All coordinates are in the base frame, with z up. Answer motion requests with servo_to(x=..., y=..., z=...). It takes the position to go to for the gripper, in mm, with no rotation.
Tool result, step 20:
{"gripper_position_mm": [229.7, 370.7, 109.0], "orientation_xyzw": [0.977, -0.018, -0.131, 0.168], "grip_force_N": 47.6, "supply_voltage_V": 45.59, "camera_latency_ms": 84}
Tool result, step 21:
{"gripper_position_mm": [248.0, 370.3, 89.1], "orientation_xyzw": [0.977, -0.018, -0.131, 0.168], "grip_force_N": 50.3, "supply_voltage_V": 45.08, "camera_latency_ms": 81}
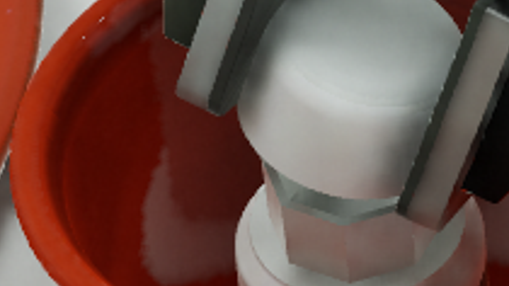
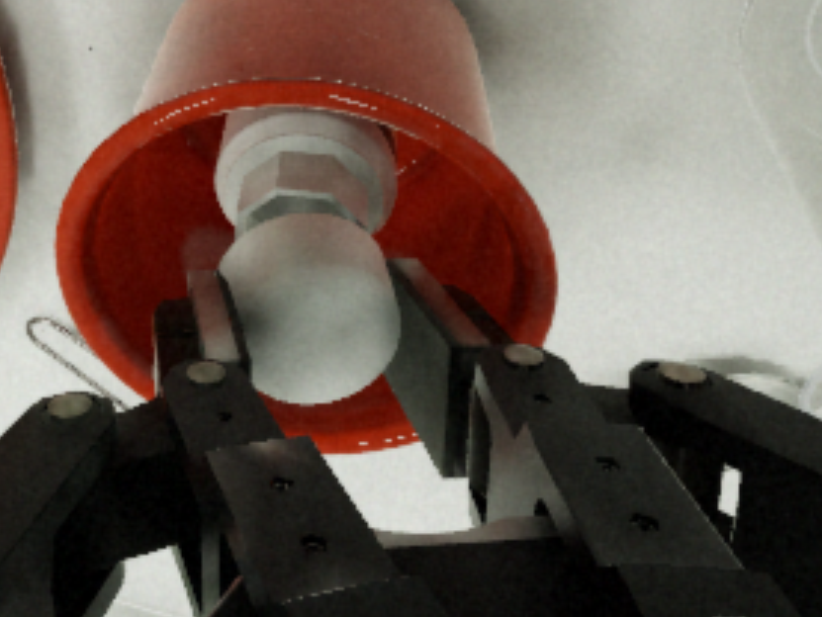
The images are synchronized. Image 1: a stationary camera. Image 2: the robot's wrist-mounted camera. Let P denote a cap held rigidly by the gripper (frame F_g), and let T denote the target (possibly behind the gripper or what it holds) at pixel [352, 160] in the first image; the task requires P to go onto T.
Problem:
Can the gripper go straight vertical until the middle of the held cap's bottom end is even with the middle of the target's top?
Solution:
servo_to(x=248.0, y=370.3, z=78.3)
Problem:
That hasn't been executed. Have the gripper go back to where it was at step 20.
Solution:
servo_to(x=229.7, y=370.7, z=109.0)
